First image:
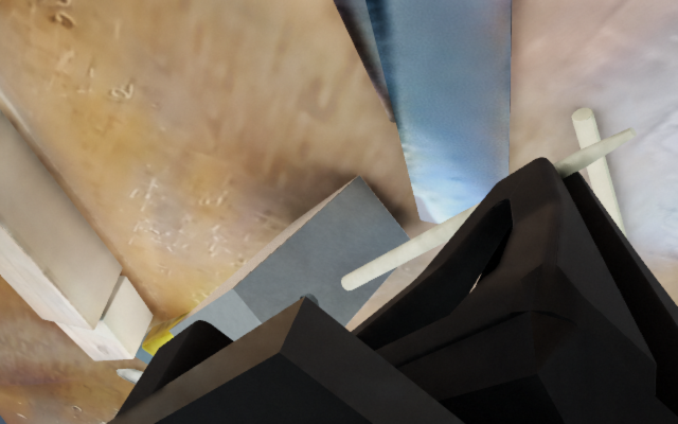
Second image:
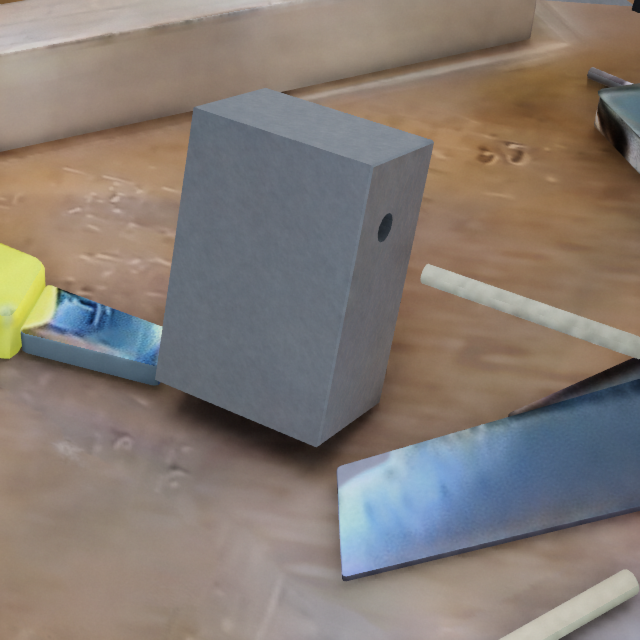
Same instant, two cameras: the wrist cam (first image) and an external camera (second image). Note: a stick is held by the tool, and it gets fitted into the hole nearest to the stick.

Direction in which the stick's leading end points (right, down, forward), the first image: [-0.56, 0.38, 0.74]
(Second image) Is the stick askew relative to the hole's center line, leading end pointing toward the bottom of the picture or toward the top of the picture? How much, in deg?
0 deg
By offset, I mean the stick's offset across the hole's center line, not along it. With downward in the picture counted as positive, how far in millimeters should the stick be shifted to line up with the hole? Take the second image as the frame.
-7.0 mm
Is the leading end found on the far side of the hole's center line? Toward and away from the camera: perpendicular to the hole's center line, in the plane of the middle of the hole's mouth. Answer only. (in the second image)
Yes
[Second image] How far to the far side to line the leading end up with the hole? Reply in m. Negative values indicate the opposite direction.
-0.0010
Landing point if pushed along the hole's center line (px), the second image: (376, 256)
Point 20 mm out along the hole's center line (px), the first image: (345, 285)
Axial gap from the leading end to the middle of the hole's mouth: 0.0128 m
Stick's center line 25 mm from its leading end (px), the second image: (523, 307)
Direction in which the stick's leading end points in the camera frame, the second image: [-0.86, -0.32, 0.39]
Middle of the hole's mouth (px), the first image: (309, 304)
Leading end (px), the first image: (347, 283)
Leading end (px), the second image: (425, 273)
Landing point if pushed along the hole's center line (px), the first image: (324, 295)
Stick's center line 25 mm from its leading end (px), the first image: (398, 256)
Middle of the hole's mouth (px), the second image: (385, 227)
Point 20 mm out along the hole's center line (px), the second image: (461, 254)
